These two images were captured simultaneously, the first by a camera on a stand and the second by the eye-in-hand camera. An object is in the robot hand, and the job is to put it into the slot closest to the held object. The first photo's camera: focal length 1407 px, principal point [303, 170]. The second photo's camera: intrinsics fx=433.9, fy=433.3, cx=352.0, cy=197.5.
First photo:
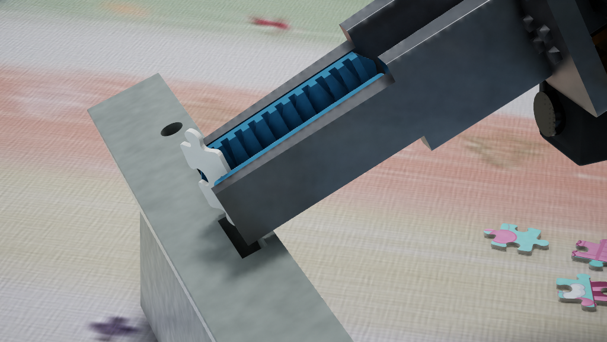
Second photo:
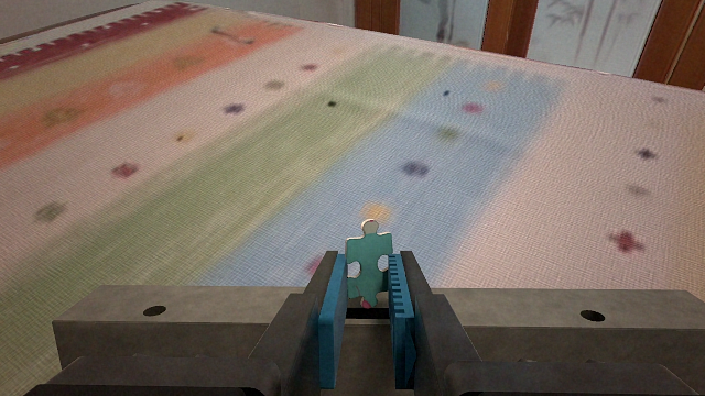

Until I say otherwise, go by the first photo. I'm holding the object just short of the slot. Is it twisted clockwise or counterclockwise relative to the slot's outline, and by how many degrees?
Counterclockwise, 24.7 degrees.

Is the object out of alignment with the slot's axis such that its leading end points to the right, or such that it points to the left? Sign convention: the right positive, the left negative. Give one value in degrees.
0.5

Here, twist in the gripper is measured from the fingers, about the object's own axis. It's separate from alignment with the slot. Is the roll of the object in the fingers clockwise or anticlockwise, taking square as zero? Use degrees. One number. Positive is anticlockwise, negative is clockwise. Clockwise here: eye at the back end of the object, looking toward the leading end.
24.6
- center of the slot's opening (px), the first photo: [241, 232]
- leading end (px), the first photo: [238, 225]
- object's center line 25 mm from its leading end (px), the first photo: [198, 144]
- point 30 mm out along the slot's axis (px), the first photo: [194, 135]
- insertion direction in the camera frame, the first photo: [0.35, 0.79, 0.50]
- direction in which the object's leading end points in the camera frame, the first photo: [0.36, 0.79, 0.50]
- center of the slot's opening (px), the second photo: [367, 313]
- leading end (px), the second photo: [369, 307]
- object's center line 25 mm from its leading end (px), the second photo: [368, 233]
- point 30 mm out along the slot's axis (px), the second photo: [367, 224]
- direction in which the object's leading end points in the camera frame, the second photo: [0.01, 0.97, 0.25]
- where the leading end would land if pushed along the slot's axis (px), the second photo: [369, 313]
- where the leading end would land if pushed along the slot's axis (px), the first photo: [241, 231]
